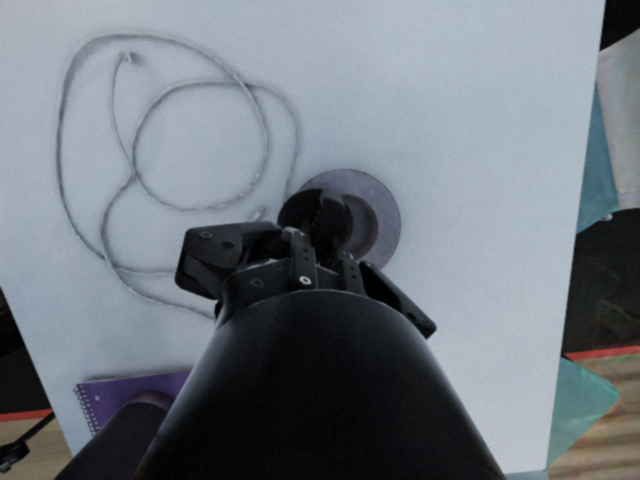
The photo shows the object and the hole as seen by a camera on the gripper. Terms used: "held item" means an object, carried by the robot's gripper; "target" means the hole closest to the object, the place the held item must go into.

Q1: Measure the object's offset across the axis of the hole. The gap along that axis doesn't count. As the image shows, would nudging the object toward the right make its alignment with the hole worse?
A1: No
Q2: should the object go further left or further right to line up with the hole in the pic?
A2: further right
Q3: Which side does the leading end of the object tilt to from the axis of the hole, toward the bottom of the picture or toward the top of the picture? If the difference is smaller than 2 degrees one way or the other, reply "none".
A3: Up
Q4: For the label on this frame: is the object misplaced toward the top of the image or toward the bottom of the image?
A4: Top
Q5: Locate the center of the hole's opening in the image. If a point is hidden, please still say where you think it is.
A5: (343, 229)
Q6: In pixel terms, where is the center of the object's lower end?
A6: (315, 223)
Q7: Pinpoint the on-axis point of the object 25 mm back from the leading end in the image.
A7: (315, 231)
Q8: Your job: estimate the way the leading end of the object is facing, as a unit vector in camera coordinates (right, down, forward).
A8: [-0.03, -0.38, 0.92]
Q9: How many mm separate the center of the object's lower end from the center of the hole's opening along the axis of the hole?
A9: Hard to tell from nearly end-on: roughly 0 to 15 mm. A side view would help.
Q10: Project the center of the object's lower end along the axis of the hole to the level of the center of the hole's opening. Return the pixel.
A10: (315, 222)
